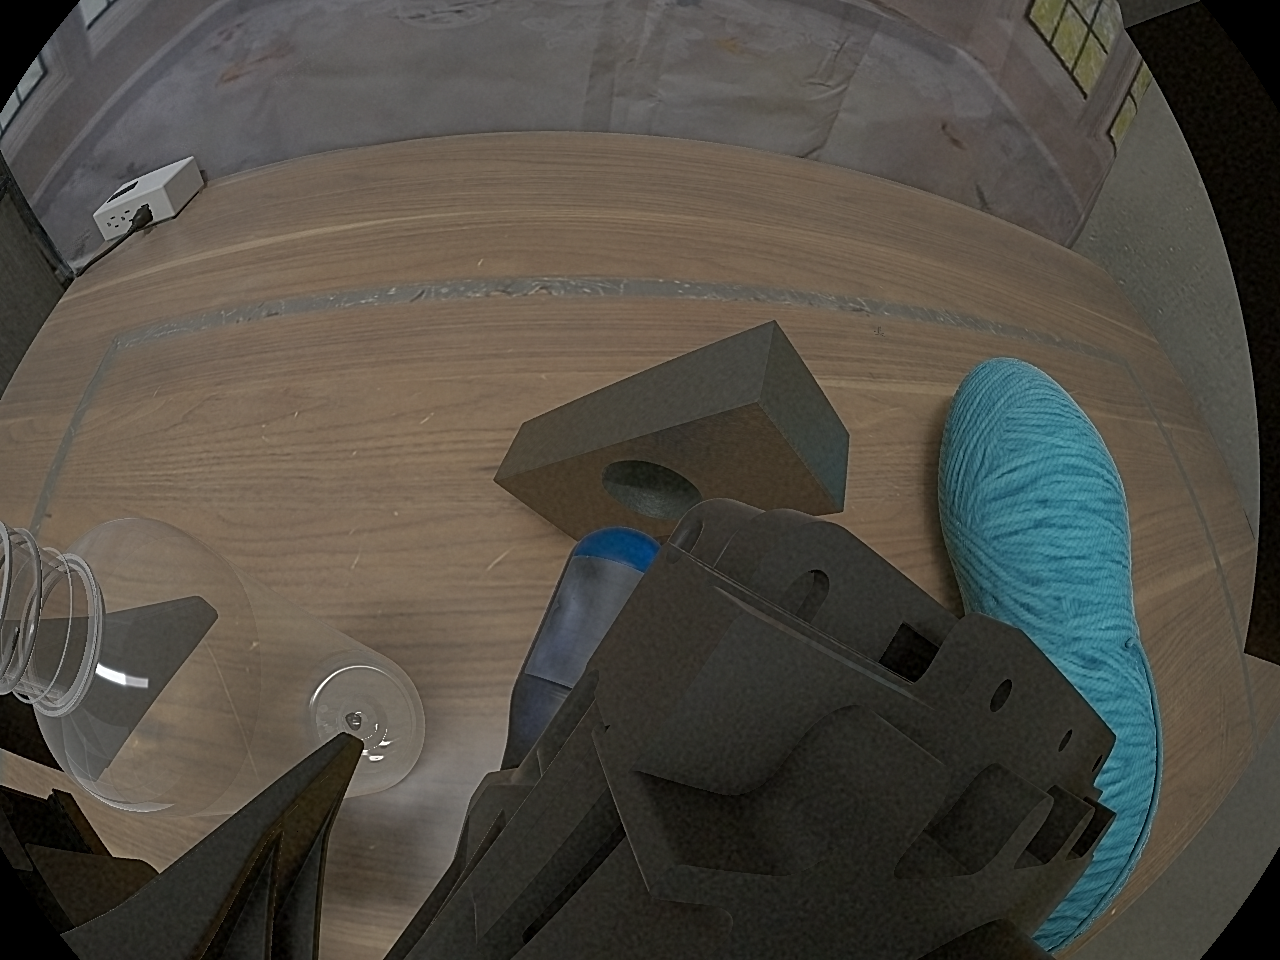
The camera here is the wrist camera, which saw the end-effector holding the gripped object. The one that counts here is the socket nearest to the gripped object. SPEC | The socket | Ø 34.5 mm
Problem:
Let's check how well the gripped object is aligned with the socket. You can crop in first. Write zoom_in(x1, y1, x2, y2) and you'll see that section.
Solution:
zoom_in(490, 370, 770, 650)
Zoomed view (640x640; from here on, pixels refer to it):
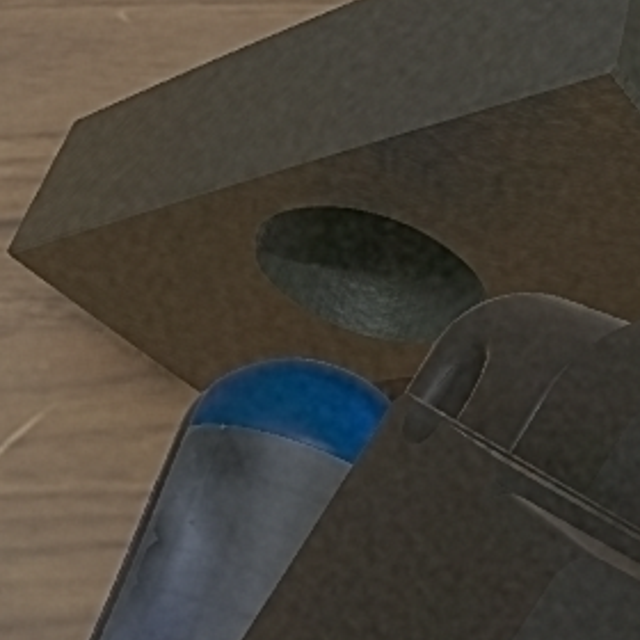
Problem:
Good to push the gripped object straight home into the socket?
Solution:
Yes. It's lined up and straight, so guide it straight in.
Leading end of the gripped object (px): (332,381)
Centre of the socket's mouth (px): (368,279)
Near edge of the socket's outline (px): (389,217)
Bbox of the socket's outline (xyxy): [255, 206, 485, 342]
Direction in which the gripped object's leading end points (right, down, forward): [0.31, -0.81, 0.50]
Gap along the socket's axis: 16.8 mm
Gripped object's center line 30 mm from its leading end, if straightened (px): (263,585)
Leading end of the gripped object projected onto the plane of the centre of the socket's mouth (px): (367,280)
